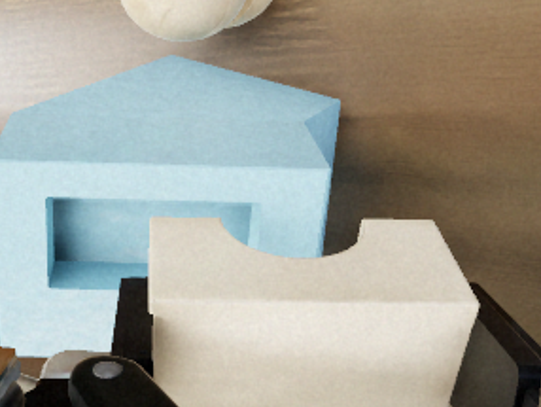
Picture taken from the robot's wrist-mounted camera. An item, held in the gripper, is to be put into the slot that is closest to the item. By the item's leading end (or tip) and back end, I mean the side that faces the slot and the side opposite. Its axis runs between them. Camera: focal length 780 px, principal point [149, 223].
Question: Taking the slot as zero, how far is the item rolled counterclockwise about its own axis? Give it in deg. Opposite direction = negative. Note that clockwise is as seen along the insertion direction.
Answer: 1
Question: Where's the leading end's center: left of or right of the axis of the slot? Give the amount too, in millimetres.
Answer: right, 32.1 mm
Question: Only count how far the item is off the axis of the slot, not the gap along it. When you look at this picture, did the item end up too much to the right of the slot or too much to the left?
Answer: right
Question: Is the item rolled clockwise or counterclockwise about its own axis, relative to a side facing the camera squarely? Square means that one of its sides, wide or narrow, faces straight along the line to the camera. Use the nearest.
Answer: clockwise
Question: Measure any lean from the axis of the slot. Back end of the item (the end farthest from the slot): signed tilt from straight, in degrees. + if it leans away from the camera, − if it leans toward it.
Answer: 7°
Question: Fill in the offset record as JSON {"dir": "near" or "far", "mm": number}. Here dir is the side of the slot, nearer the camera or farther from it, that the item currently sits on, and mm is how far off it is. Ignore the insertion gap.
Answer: {"dir": "near", "mm": 14.3}
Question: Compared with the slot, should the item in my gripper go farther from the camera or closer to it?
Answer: It should go farther from the camera.
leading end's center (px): [284, 271]
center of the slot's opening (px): [152, 246]
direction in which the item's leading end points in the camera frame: [0.00, -0.55, 0.84]
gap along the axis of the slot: 49.8 mm
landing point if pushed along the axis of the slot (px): [256, 184]
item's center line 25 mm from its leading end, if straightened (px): [305, 334]
